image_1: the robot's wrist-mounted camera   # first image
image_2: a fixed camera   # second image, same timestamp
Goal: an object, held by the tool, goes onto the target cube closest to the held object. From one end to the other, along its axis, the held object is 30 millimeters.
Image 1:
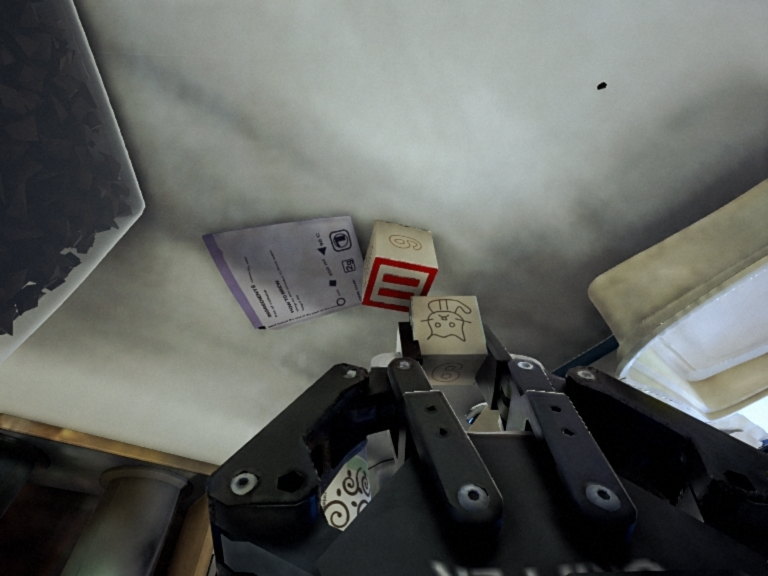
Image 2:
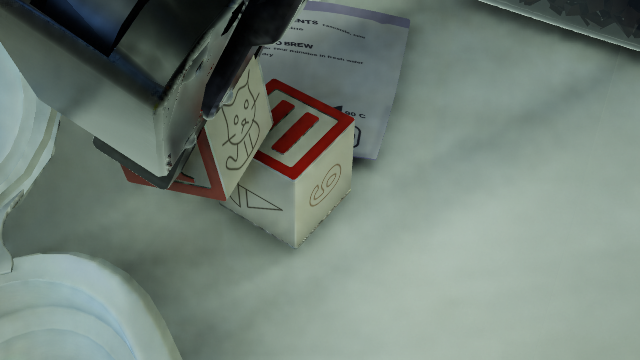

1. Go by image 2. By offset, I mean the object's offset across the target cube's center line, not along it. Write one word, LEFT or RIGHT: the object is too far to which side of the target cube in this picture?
LEFT
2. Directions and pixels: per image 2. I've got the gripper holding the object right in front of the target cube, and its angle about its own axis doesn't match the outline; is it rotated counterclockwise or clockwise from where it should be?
It's rotated 15° counterclockwise from where it should be.
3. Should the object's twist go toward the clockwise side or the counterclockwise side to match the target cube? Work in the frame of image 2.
clockwise
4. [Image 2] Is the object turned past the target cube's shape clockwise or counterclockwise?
counterclockwise
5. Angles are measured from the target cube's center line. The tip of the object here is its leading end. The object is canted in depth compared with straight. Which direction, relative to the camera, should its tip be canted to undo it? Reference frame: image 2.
Away from the camera
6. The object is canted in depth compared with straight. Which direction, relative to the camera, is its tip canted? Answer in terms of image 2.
Toward the camera
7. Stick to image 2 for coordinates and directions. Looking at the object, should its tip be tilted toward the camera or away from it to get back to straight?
away
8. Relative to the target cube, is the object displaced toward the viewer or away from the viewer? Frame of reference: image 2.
Toward the viewer
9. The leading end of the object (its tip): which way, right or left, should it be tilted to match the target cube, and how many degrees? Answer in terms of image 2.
Left, 8°
